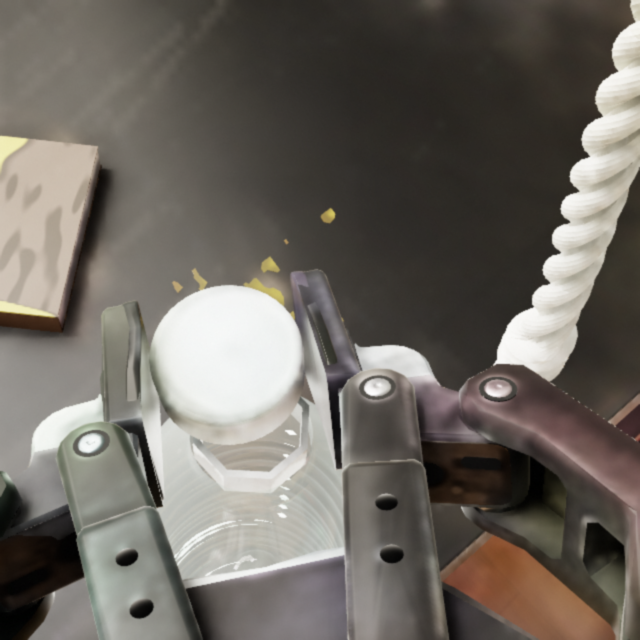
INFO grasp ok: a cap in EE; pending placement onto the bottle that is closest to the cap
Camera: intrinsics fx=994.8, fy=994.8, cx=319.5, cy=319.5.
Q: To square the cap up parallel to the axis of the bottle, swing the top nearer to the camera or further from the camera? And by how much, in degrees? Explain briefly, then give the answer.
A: If it were straight, the cap would be seen about 26° from end-on
It's seen about 24° from end-on
Its top leans 26 - 24 = 2° nearer to the camera, so its leading end points further from the camera
Final answer: 2° further

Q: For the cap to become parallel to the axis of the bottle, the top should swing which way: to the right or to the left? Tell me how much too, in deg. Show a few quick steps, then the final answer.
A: Leading end at [231, 375]
10 mm back along its center line: [226, 354]
If it were straight, that would be at [230, 352]
The difference has a component of 4.1 px to the left
At about 5.25 px/mm, that's 4.1 / 5.25 = 0.8 mm
Its top leans asin(0.8 / 10) = 5° that way, so its leading end points to the right
Final answer: 5° right

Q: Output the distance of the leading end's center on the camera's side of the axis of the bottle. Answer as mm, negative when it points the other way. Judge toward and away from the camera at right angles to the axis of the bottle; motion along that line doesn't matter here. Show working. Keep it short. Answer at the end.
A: Leading end at [231, 375], bottle at [251, 423]
Gap along the axis ≈ 3.1 mm
Pushed straight on, it lands at [231, 382]
Its miss has a component of 41.4 px further from the camera
Scale that way ≈ 4.54 px/mm
Offset = 41.4 / 4.54 = 9.1 mm
Final answer: -9.1

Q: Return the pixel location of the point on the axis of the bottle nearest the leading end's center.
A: [251, 417]
